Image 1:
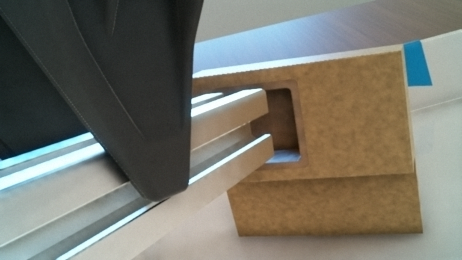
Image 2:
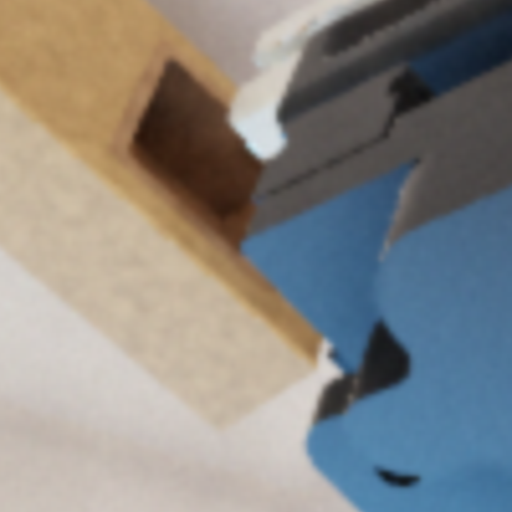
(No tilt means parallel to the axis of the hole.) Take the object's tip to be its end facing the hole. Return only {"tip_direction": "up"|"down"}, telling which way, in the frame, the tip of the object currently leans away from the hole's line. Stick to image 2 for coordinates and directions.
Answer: {"tip_direction": "up"}
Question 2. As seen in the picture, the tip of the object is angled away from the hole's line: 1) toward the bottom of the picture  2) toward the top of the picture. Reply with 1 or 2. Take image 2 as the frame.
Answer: 2
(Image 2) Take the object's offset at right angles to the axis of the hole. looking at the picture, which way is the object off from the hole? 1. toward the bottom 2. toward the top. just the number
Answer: 1
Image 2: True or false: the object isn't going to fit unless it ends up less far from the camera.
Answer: False
